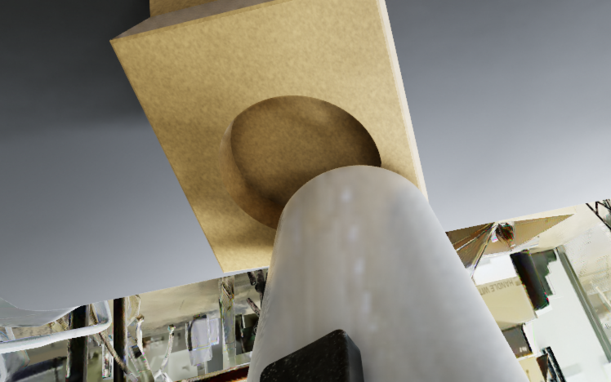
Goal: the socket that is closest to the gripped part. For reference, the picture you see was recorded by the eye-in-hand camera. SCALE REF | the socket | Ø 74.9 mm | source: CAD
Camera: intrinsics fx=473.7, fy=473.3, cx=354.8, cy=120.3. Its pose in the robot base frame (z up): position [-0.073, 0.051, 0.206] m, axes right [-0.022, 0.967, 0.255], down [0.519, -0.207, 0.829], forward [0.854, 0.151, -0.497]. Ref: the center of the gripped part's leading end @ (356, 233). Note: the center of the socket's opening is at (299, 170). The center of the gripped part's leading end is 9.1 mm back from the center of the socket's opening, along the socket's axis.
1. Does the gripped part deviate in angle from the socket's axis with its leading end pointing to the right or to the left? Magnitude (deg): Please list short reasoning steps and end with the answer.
Leading end at (356, 233)
50 mm back along its center line: (368, 313)
If it were straight, that would be at (347, 323)
The difference has a component of 18.6 px to the right
At about 2.73 px/mm, that's 18.6 / 2.73 = 6.8 mm
Its rear end leans asin(6.8 / 50) = 8° that way, so its leading end points to the left
Final answer: Left, 8°

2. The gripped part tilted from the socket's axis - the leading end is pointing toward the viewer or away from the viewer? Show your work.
Leading end at (356, 233)
50 mm back along its center line: (368, 313)
If it were straight, that would be at (347, 323)
The difference has a component of 12.0 px toward the viewer
At about 1.93 px/mm, that's 12.0 / 1.93 = 6.2 mm
Its rear end leans asin(6.2 / 50) = 7° that way, so its leading end points away from the viewer
Final answer: Away

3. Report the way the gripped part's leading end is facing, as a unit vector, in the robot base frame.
[0.61, 0.13, -0.79]

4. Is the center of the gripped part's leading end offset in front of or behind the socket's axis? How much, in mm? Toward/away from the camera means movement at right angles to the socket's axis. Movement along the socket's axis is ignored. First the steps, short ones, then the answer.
Leading end at (356, 233), socket at (299, 170)
Gap along the axis ≈ 9.1 mm
Pushed straight in, it lands at (357, 220)
Its miss has a component of 38.4 px away from the viewer
Scale that way ≈ 1.74 px/mm
Offset = 38.4 / 1.74 = 22.1 mm
Final answer: Behind, 22.1 mm

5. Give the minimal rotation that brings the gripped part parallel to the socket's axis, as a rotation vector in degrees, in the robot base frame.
[7, 4, 6]
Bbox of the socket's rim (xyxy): [218, 95, 381, 234]
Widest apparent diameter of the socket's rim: 165 px
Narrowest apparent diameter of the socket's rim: 137 px
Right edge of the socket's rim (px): (380, 185)
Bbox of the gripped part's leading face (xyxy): [278, 163, 431, 294]
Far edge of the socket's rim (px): (290, 233)
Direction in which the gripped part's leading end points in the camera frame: [-0.09, -0.36, 0.93]
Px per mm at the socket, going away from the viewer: 1.8
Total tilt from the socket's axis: 11°
